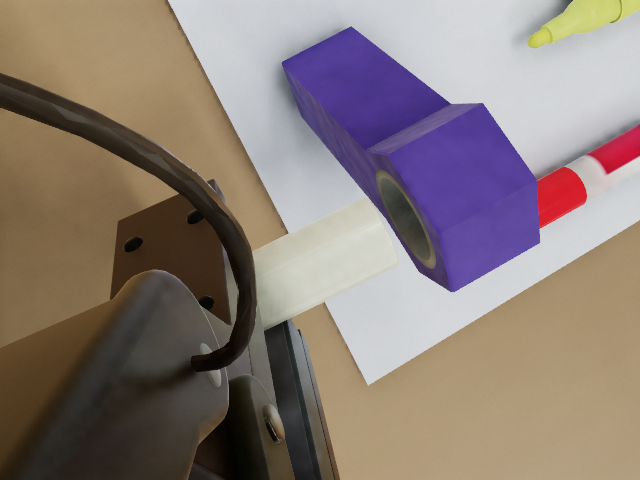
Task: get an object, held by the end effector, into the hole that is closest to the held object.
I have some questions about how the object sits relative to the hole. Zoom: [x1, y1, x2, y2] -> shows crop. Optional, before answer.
[210, 40, 550, 380]
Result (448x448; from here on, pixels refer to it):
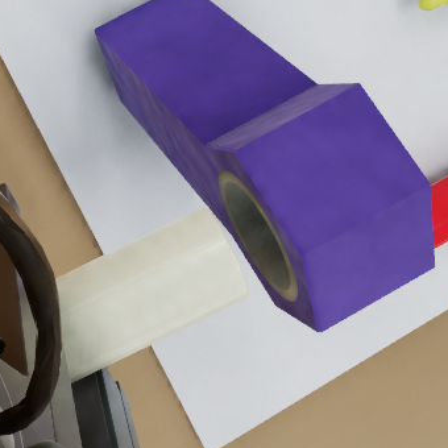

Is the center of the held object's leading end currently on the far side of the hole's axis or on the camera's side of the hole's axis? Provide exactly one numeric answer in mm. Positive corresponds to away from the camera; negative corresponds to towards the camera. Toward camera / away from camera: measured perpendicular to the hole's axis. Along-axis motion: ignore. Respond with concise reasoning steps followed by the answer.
Leading end at [226, 251], hole at [256, 236]
Gap along the axis ≈ 8.6 mm
Pushed straight in, it lands at [275, 224]
Its miss has a component of 21.8 px towards the camera
Scale that way ≈ 1.54 px/mm
Offset = 21.8 / 1.54 = 14.2 mm
Answer: -14.2

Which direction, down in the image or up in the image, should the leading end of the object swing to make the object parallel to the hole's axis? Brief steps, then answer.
Leading end at [226, 251]
20 mm back along its center line: [107, 309]
If it were straight, that would be at [111, 315]
The difference has a component of 7.2 px up in the image
At about 6.69 px/mm, that's 7.2 / 6.69 = 1.1 mm
Its tail end leans asin(1.1 / 20) = 3° that way, so its leading end points down in the image
Answer: Up

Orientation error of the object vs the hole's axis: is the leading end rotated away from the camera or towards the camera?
Towards
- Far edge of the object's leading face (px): [221, 254]
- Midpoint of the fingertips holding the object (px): [16, 333]
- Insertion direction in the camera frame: [0.87, -0.48, 0.11]
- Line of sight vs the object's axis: 83 degrees
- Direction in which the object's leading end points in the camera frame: [0.90, -0.44, 0.04]
